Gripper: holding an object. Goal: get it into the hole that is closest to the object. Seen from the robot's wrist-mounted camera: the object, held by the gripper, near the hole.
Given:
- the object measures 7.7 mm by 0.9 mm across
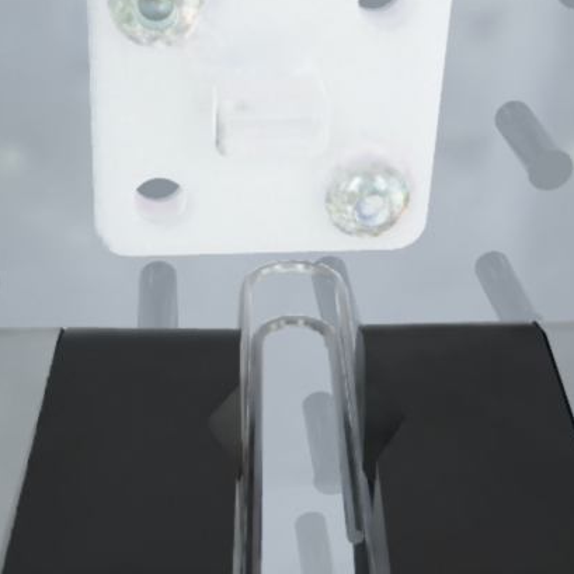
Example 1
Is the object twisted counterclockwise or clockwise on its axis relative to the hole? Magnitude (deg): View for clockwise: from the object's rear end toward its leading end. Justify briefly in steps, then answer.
Across its leading end, its midline runs from (253, 262) to (330, 261)
Matched to the hole, that would run from (253, 261) to (329, 263)
So it's rolled about 2° counterclockwise
So: counterclockwise, 2°

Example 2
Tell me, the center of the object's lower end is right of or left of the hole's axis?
left

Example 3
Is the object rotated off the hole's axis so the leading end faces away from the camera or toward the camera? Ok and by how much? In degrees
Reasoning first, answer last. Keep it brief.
Leading end at (291, 262)
20 mm back along its center line: (299, 436)
If it were straight, that would be at (333, 466)
The difference has a component of 34.2 px toward the camera
At about 13.45 px/mm, that's 34.2 / 13.45 = 2.5 mm
Its rear end leans asin(2.5 / 20) = 7° that way, so its leading end points away from the camera
So: away, 7°

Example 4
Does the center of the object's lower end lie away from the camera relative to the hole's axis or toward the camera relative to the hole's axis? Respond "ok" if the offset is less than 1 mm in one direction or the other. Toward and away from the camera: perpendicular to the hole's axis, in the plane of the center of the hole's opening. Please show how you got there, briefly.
Leading end at (291, 262), hole at (273, 128)
Gap along the axis ≈ 33.0 mm
Pushed straight in, it lands at (254, 80)
Its miss has a component of 50.9 px toward the camera
Scale that way ≈ 8.39 px/mm
Offset = 50.9 / 8.39 = 6.1 mm
So: toward

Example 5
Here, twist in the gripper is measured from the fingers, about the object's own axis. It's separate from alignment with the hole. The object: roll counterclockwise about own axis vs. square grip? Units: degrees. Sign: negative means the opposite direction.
0

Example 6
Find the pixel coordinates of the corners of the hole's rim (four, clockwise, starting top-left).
(228, 119), (318, 118), (317, 137), (228, 138)

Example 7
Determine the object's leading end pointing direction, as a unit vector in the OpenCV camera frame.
[-0.02, -0.27, 0.96]

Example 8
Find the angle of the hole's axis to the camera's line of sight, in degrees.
28°

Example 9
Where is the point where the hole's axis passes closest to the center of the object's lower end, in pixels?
(316, 323)
